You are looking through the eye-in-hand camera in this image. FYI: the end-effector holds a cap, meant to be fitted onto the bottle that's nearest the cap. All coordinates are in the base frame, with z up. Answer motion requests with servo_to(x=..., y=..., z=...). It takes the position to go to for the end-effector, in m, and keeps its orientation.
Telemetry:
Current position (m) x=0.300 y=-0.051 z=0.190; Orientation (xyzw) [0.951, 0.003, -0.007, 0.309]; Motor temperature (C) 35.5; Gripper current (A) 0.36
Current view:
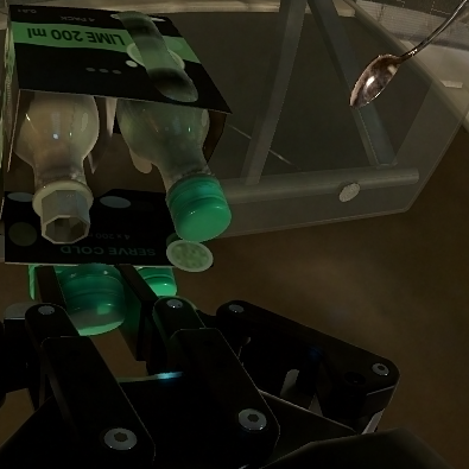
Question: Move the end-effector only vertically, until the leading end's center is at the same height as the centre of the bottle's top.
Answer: servo_to(x=0.300, y=-0.051, z=0.163)
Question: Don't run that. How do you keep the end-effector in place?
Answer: servo_to(x=0.300, y=-0.051, z=0.190)
